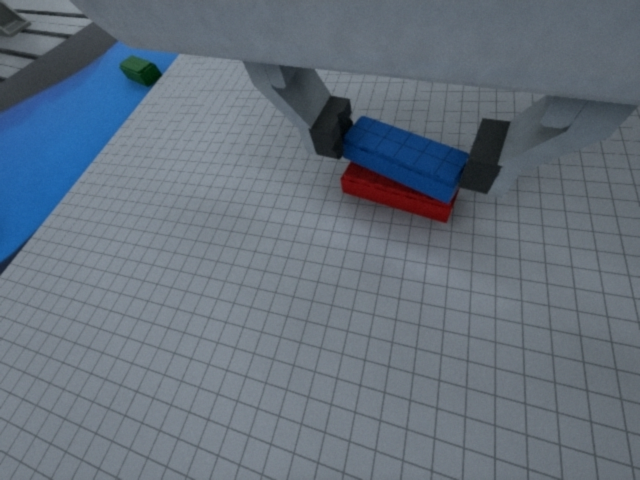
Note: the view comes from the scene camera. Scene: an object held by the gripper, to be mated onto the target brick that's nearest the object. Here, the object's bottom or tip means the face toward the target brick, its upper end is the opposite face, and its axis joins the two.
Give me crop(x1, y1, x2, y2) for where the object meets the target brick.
crop(300, 50, 520, 270)
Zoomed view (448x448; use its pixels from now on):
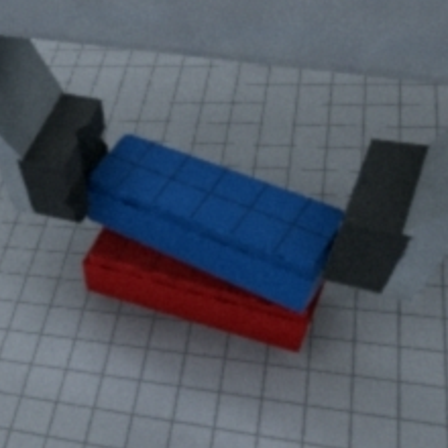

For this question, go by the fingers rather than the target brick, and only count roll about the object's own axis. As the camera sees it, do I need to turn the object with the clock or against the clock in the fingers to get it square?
against

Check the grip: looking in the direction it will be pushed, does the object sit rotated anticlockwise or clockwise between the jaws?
It sits rotated clockwise between the jaws.

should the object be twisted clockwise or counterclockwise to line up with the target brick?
counterclockwise

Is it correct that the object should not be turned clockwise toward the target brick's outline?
Yes

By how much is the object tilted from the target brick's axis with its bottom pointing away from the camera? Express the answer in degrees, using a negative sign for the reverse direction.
4

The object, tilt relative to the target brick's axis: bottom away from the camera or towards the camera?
away

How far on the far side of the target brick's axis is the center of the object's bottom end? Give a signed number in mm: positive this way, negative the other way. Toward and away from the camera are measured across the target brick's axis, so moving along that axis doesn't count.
2.8

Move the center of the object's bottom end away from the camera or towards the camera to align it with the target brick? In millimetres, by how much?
towards, 2.8 mm

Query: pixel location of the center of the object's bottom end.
(206, 233)

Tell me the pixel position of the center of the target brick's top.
(200, 257)

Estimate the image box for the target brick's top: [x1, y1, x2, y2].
[84, 208, 328, 315]

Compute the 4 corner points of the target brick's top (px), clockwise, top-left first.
(112, 208), (328, 260), (306, 315), (84, 254)

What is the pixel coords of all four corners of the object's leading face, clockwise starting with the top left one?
(128, 167), (343, 250), (301, 313), (87, 218)

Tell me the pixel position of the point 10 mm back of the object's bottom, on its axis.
(209, 198)

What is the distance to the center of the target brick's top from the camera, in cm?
12.7 cm

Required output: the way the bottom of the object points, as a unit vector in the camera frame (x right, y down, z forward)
[0.21, 0.41, 0.89]

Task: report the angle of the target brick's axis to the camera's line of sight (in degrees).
41°

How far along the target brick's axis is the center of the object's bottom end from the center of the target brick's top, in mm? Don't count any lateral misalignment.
3.9 mm

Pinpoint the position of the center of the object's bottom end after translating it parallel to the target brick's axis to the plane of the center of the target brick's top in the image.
(205, 247)

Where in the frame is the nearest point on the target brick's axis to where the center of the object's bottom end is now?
(201, 244)

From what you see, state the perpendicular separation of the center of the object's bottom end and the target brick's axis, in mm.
2.8 mm
